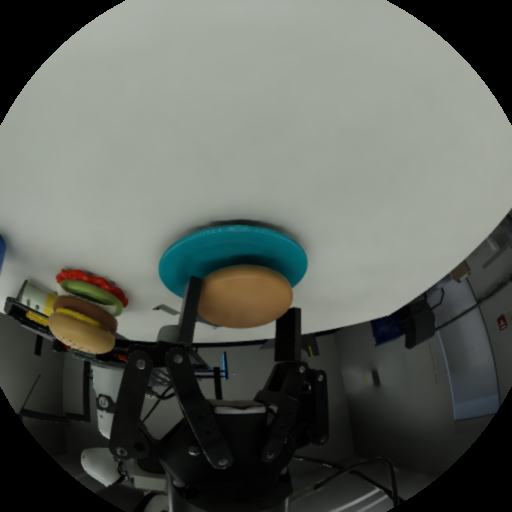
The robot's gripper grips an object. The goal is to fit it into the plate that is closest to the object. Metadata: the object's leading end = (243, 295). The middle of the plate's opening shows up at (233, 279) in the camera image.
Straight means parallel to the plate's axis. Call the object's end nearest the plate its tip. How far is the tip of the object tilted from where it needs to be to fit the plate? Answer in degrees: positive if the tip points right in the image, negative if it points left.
+2°
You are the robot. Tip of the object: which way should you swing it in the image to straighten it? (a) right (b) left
b
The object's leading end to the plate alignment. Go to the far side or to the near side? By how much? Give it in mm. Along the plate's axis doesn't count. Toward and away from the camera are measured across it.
near side, 7 mm
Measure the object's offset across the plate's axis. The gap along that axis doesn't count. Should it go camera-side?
Yes.
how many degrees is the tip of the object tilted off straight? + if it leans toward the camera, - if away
-11°
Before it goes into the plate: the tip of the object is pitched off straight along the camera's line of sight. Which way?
Away from the lens
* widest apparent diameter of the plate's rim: 135 px
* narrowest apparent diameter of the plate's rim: 69 px
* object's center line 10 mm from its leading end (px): (244, 308)
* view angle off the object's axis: 55 degrees
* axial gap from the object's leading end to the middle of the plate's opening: 9 mm
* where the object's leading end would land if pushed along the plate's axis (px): (242, 284)
